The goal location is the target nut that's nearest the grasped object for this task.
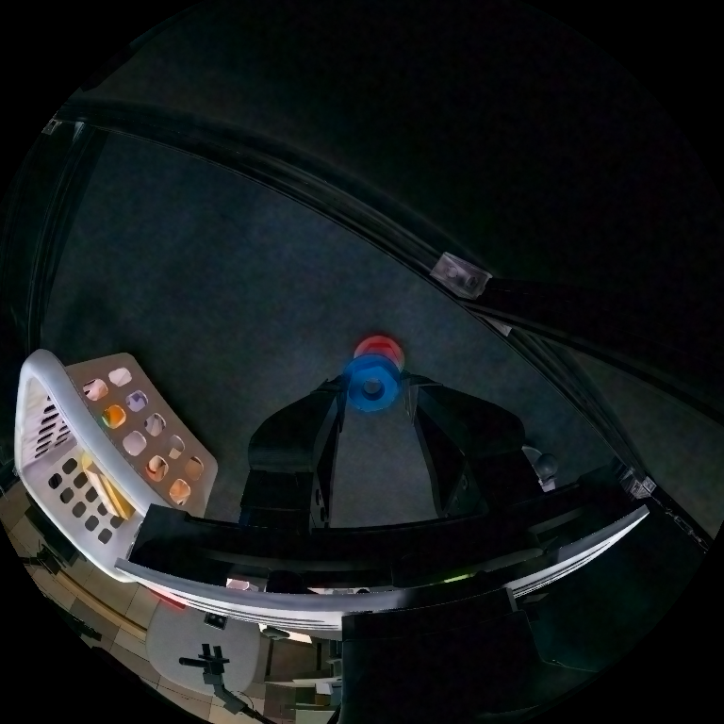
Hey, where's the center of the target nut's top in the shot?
(380,364)
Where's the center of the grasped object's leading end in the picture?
(371,382)
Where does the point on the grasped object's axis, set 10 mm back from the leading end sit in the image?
(372,388)
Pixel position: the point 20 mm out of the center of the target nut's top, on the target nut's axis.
(383,375)
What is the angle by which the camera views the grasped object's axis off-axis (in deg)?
19
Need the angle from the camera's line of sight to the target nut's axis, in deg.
20
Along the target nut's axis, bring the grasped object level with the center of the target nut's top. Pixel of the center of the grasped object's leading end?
(367,367)
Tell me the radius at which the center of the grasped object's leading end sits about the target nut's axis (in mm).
8.2
